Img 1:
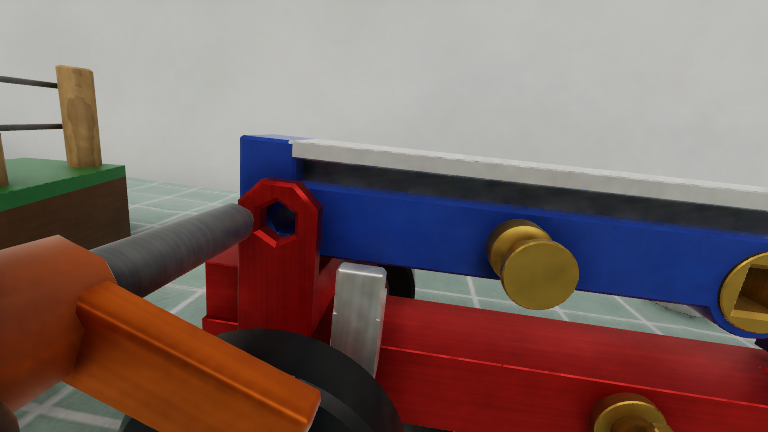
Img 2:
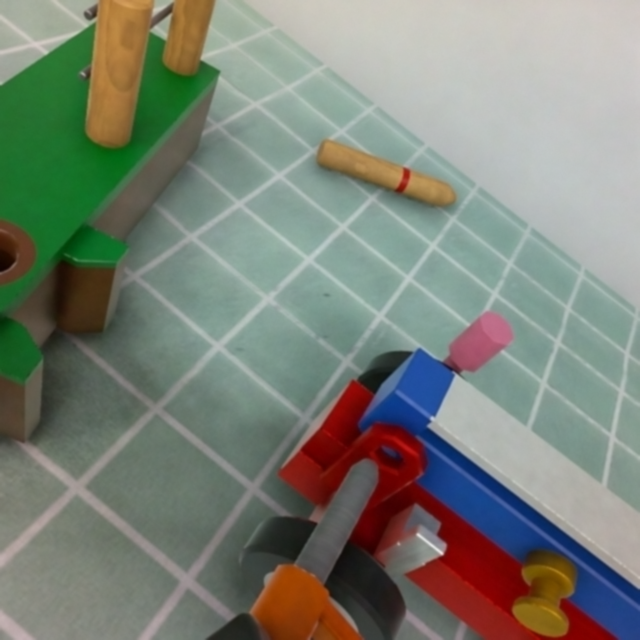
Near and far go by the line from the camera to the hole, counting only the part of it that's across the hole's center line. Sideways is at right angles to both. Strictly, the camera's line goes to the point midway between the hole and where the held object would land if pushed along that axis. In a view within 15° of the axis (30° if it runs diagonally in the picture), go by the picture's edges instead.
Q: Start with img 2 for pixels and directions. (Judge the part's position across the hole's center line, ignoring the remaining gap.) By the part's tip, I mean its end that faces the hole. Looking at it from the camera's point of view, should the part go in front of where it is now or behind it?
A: behind

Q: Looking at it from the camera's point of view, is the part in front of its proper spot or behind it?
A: front

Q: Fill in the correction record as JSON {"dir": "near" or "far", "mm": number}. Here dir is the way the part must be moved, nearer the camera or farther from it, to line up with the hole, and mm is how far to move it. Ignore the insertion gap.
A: {"dir": "far", "mm": 3}

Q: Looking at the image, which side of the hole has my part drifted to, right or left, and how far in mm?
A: Left, 4 mm
